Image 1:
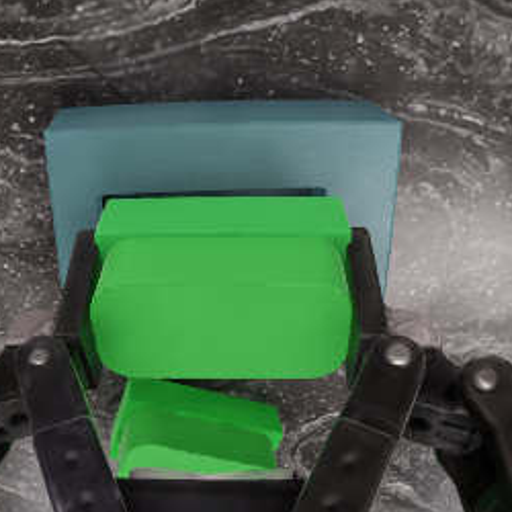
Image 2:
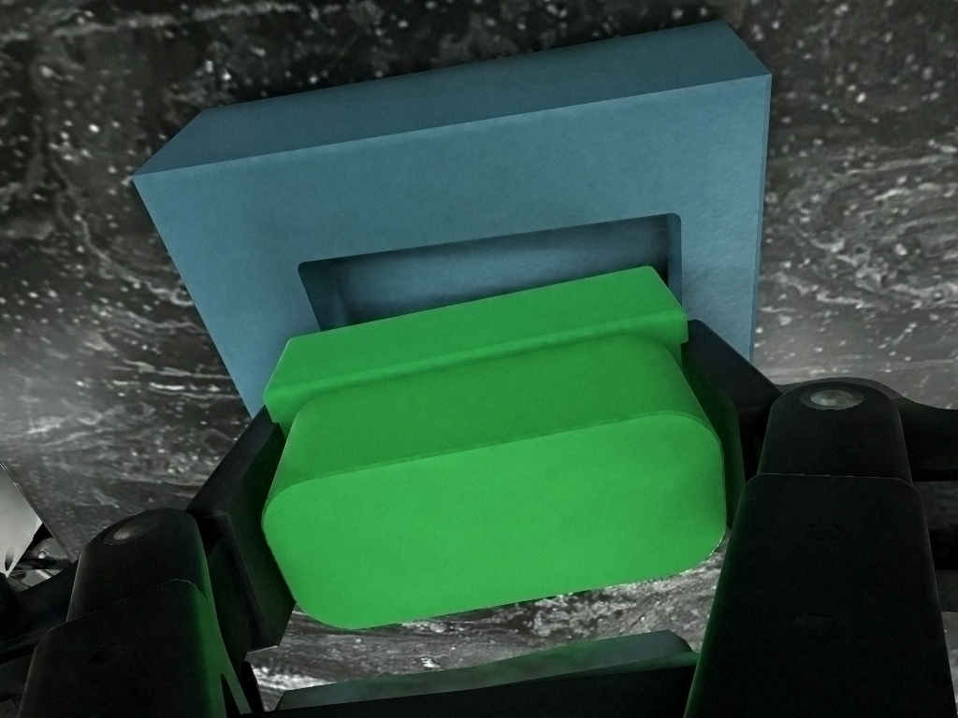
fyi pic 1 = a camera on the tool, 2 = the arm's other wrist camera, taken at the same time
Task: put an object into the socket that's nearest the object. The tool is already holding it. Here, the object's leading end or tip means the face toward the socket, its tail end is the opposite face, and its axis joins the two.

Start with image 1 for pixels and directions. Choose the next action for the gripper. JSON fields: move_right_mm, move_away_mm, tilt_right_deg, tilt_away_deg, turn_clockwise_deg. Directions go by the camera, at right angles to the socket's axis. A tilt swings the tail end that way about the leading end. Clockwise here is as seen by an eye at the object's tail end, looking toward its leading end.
{"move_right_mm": -3.2, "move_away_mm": 4.0, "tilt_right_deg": 8, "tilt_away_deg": -6, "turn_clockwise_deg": 1}
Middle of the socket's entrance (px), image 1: (213, 246)
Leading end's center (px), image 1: (224, 246)
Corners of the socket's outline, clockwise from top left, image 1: (95, 195), (326, 187), (319, 294), (105, 303)
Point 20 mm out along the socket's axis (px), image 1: (219, 276)
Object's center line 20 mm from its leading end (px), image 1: (223, 288)
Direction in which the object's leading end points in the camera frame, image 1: [0.08, -0.57, 0.82]
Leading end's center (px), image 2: (485, 379)
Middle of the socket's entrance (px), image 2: (496, 322)
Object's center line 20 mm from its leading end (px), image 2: (490, 446)
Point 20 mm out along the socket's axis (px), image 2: (491, 392)
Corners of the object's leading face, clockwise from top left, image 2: (285, 338), (654, 263), (668, 418), (339, 479)
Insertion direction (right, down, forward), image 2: [0.06, -0.61, 0.79]
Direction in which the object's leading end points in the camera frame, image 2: [-0.03, -0.48, 0.87]
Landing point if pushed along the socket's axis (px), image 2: (488, 343)
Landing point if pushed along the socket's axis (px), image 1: (221, 231)
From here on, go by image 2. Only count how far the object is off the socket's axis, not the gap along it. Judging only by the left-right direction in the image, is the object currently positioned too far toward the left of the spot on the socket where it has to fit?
Yes
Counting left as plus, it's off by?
1 mm
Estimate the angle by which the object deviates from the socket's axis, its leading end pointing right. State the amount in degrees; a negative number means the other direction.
-4.9
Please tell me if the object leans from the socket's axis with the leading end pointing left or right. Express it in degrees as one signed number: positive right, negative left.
-4.9
